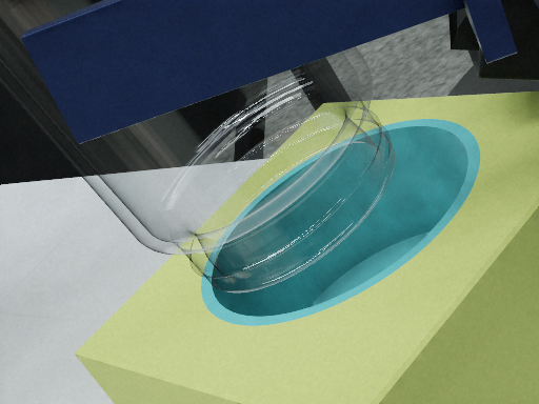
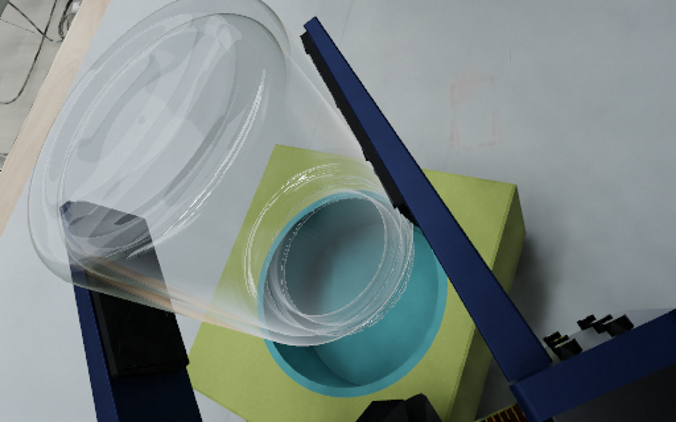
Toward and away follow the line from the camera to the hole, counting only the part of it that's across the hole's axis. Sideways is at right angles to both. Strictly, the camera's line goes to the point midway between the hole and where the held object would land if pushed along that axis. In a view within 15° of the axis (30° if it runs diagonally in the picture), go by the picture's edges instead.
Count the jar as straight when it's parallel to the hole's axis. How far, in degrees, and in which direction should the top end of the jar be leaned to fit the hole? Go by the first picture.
5° to the right

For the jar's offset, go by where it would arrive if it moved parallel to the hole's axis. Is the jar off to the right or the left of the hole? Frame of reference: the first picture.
It's off to the left.

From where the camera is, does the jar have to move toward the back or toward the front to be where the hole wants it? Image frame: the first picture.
front
